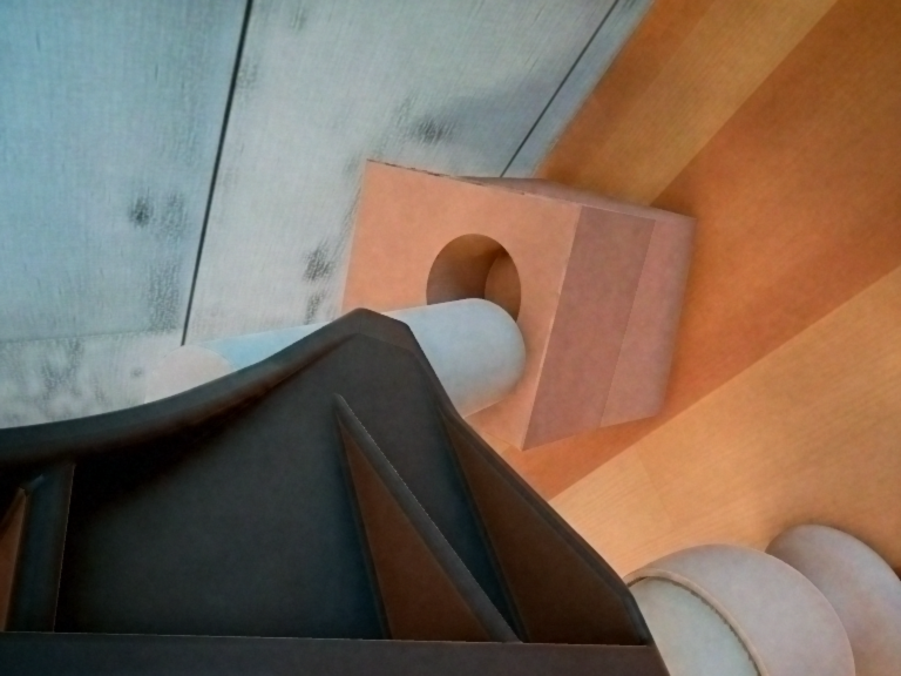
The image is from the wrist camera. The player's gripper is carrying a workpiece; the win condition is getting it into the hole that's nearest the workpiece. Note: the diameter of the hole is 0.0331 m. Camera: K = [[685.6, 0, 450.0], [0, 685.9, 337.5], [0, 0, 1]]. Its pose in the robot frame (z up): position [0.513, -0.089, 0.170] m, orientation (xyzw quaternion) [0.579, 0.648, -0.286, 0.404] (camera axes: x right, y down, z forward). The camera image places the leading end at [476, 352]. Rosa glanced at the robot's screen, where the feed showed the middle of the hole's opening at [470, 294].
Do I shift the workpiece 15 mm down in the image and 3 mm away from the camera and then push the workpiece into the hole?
Not yet. That move goes the wrong way. Tilt the workpiece's rear end 5° up in the image and 10° away from the camera, pivoting on its leading end. Move the workpiece 15 mm up in the image and 3 mm away from the camera. Then slide it straight in.
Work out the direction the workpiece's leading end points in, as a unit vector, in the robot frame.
[0.03, -0.47, -0.88]
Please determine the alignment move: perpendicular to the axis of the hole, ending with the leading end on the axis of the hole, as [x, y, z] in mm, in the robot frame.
[-14.7, -5.8, 0.4]
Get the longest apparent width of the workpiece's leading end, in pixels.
108
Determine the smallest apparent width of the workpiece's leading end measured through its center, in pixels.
93
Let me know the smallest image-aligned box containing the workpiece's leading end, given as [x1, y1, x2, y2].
[431, 298, 526, 404]
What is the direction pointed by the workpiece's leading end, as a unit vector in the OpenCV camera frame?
[0.51, -0.13, 0.85]
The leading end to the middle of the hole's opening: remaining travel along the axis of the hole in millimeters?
3 mm
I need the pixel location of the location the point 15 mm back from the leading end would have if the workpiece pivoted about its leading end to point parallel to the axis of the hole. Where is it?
[439, 356]
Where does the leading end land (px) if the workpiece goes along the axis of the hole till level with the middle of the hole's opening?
[483, 351]
